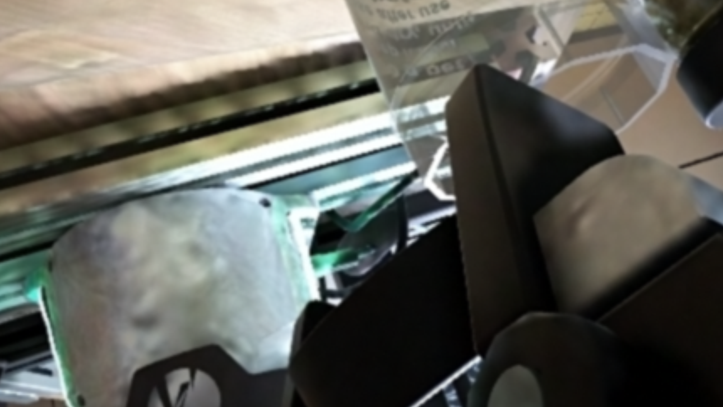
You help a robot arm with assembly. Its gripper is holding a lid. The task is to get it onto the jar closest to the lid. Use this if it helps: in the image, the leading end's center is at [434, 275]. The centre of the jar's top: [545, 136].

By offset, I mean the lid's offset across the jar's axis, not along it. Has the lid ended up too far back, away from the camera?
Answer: No
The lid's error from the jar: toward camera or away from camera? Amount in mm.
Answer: Toward camera, 9.6 mm.
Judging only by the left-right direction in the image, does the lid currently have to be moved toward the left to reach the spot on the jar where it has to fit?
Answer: No
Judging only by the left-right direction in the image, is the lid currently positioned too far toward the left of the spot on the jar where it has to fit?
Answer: Yes
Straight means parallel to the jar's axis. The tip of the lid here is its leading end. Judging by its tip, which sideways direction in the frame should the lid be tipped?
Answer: Right
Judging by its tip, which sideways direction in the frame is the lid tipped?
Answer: Left
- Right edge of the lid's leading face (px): [568, 168]
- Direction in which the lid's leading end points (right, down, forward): [-0.57, -0.75, 0.32]
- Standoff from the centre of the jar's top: 16.1 mm
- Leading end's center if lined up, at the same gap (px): [590, 219]
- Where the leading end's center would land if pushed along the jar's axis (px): [397, 183]
